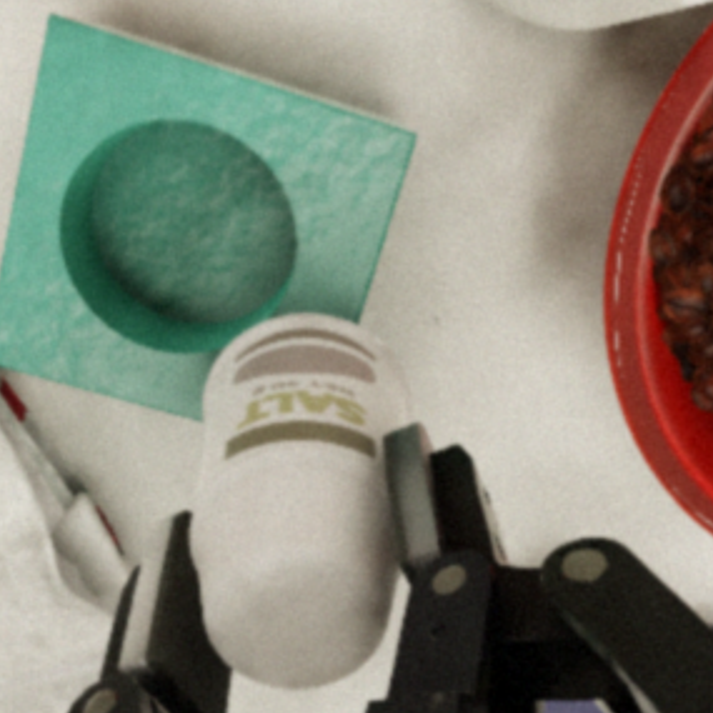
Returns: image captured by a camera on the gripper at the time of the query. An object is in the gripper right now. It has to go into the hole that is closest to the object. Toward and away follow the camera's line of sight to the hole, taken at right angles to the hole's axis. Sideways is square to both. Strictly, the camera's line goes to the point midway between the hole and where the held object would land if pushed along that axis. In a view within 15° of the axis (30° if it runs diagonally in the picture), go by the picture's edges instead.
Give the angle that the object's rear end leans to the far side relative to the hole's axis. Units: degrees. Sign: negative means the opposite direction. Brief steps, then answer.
Leading end at [308, 407]
50 mm back along its center line: [300, 546]
If it were straight, that would be at [297, 505]
The difference has a component of 39.3 px to the far side
At about 5.34 px/mm, that's 39.3 / 5.34 = 7.4 mm
Its rear end leans asin(7.4 / 50) = 9° that way, so its leading end points to the near side
Answer: 9
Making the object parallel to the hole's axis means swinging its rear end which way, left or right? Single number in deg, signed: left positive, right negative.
4
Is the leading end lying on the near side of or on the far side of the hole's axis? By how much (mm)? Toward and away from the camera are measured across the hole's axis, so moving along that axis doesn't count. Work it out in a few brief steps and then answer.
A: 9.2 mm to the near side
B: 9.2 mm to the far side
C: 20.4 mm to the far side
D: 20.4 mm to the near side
Leading end at [308, 407], hole at [179, 240]
Gap along the axis ≈ 11.4 mm
Pushed straight in, it lands at [310, 391]
Its miss has a component of 87.5 px to the far side
Scale that way ≈ 4.29 px/mm
Offset = 87.5 / 4.29 = 20.4 mm
Answer: C
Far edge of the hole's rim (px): [139, 344]
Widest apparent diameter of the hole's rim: 244 px
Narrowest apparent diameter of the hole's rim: 227 px
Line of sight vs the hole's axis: 14 degrees
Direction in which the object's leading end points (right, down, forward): [-0.06, -0.47, 0.88]
